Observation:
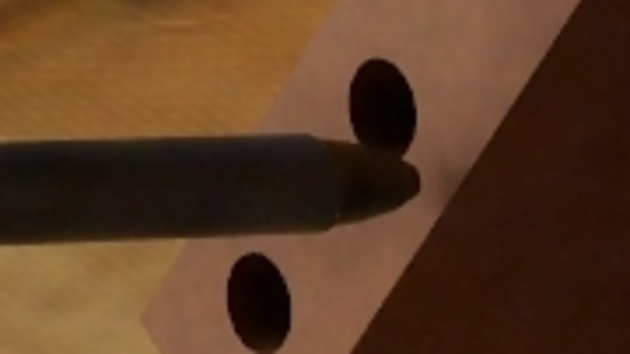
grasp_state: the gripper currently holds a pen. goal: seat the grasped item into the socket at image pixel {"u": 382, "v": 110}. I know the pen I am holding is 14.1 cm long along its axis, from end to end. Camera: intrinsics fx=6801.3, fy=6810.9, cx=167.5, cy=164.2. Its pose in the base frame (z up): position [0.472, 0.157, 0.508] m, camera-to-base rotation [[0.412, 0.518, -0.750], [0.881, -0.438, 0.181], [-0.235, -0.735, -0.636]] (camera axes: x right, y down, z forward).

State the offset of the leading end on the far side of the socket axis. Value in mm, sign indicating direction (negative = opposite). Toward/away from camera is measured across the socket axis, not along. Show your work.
Leading end at (414, 180), socket at (382, 110)
Gap along the axis ≈ 2.9 mm
Pushed straight in, it lands at (436, 178)
Its miss has a component of 48.1 px closer to the camera
Scale that way ≈ 6.53 px/mm
Offset = 48.1 / 6.53 = 7.4 mm
So: -7.4
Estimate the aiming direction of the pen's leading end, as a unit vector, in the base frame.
[-0.11, 0.84, -0.54]
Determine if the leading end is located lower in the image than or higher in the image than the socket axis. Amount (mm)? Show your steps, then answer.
Leading end at (414, 180), socket at (382, 110)
Gap along the axis ≈ 2.9 mm
Pushed straight in, it lands at (436, 178)
Its miss has a component of 73.0 px down in the image
Scale that way ≈ 10.12 px/mm
Offset = 73.0 / 10.12 = 7.2 mm
So: 7.2 mm lower
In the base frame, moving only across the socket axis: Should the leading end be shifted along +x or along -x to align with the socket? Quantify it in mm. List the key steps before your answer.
Move down in the image ≈ -7.2 mm, along [0.55, -0.36, -0.75]
Move farther from the camera ≈ 7.4 mm, along [-0.81, -0.42, -0.40]
x: -7.2 × 0.55 + 7.4 × -0.81 = -10.0 mm
So: 10.0 mm -x
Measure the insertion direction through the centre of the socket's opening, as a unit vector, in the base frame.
[-0.18, 0.83, -0.52]
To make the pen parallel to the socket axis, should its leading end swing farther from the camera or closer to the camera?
Farther
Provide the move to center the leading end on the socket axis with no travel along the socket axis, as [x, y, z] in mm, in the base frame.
[-10.0, -0.6, 2.5]
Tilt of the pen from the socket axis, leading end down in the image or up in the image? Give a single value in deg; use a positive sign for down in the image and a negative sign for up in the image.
+3
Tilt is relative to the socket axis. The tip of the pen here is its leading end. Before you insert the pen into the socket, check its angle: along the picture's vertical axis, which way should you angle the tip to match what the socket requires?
Up
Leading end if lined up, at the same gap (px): (359, 112)
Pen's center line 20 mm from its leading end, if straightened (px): (256, 195)
